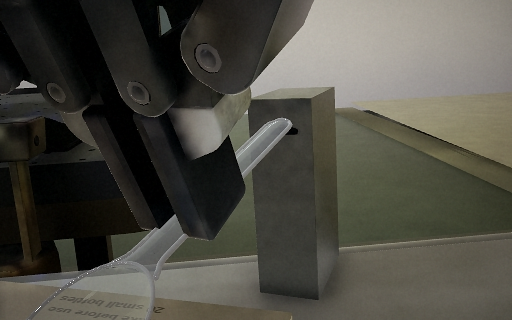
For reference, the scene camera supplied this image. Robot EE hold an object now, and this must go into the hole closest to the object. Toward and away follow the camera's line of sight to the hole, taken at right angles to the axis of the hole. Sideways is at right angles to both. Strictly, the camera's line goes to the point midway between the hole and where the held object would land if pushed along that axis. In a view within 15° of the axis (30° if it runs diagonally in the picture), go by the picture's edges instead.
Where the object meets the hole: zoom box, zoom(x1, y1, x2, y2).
zoom(210, 70, 340, 200)
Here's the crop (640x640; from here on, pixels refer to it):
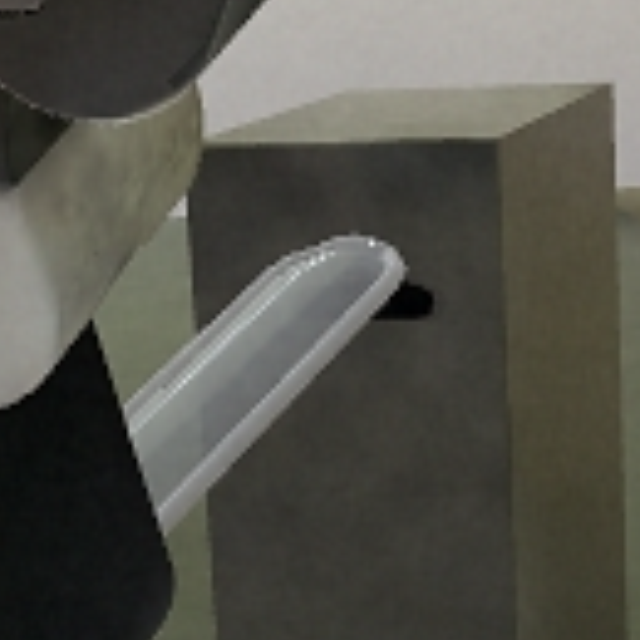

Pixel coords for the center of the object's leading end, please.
(359, 245)

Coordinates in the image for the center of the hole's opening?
(361, 299)

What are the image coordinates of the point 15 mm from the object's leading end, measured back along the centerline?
(265, 341)

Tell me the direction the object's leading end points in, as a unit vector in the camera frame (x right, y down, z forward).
[0.47, -0.49, 0.73]

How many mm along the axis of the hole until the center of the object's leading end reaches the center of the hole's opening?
8.7 mm

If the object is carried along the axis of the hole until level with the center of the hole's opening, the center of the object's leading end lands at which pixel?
(393, 227)

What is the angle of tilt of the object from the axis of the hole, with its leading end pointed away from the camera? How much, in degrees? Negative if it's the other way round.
-17.0

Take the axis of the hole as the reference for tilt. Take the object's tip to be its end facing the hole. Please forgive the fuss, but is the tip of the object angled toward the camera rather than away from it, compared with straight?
Yes

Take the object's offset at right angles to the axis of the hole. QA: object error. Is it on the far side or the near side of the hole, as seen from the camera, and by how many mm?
Near side, 5.0 mm

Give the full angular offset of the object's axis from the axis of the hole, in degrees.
19.6
